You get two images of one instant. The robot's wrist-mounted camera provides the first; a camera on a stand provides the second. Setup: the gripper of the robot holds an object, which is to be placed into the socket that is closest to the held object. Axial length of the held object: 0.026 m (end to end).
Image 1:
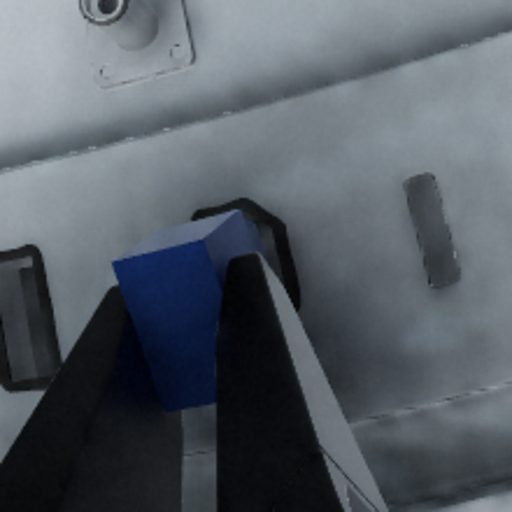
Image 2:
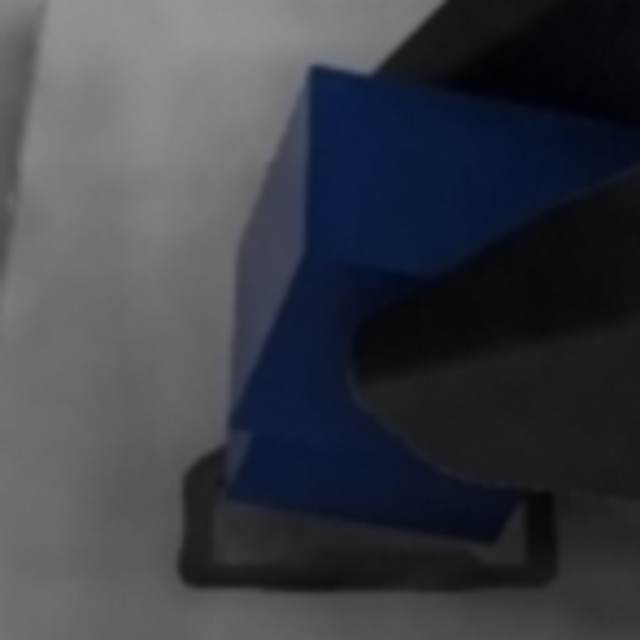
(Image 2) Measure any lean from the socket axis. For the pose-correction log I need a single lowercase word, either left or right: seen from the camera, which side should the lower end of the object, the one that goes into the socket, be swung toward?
right
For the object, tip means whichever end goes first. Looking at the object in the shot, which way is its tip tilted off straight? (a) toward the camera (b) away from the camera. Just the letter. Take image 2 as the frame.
b
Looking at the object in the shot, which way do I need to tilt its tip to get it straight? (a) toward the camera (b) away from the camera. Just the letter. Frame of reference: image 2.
a
